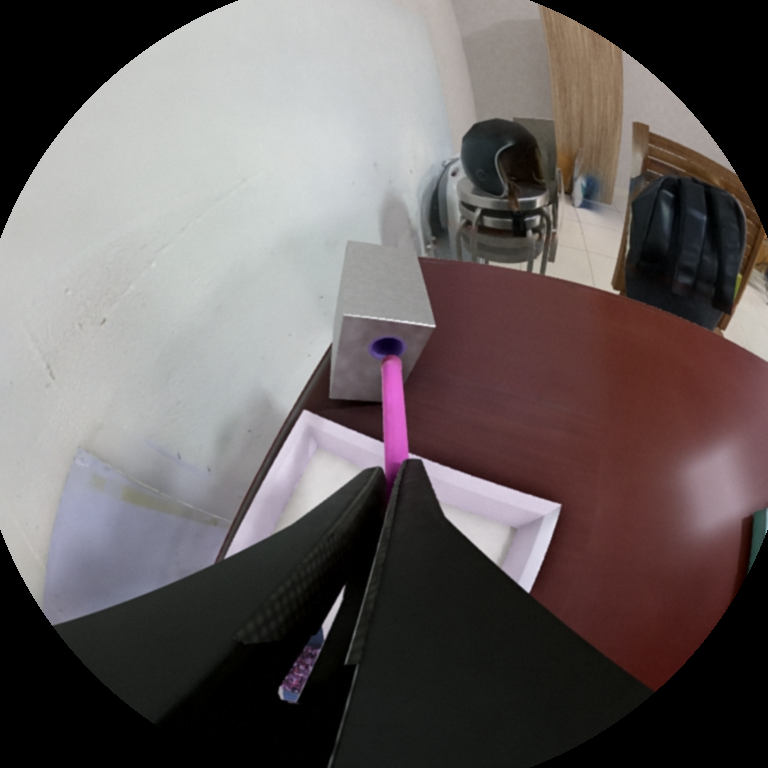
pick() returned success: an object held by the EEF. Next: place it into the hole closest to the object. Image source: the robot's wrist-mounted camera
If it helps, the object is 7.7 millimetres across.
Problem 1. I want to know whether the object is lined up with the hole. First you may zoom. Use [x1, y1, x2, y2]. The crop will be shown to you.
[320, 300, 470, 450]
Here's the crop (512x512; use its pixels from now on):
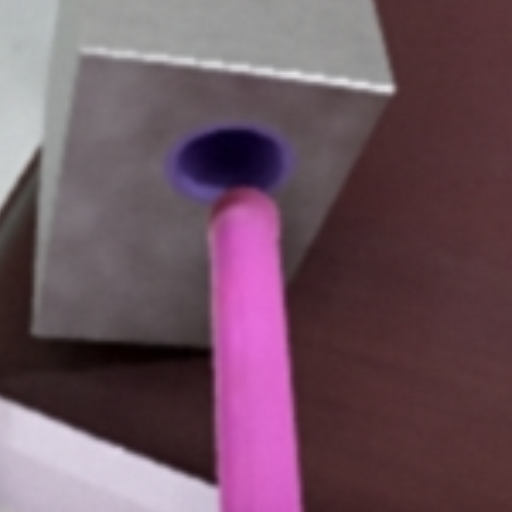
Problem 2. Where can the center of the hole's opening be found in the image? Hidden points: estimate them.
(230, 165)
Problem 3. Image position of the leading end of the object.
(242, 206)
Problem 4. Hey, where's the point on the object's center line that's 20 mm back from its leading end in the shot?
(251, 353)
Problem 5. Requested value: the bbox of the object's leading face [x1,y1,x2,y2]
[207, 181, 276, 230]
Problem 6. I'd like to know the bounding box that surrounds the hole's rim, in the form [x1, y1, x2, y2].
[173, 128, 285, 199]
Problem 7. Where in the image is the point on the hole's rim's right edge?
(285, 160)
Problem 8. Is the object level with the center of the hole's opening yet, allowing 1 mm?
No
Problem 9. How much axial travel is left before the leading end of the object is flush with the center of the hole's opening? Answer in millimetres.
10 mm
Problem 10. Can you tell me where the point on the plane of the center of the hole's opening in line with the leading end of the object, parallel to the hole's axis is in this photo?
(235, 137)
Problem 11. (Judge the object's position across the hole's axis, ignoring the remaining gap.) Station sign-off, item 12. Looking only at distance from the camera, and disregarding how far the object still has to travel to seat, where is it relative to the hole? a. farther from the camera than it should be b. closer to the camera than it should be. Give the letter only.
b
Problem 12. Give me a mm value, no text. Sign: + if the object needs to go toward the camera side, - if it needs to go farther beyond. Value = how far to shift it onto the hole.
-5
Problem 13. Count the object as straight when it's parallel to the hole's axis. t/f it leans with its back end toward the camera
true
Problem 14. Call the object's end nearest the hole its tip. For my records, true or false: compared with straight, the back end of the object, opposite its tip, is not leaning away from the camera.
True
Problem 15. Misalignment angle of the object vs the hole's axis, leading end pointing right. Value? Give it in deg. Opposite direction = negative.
1
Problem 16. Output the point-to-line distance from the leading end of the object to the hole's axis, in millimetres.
5
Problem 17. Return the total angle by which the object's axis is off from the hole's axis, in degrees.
8
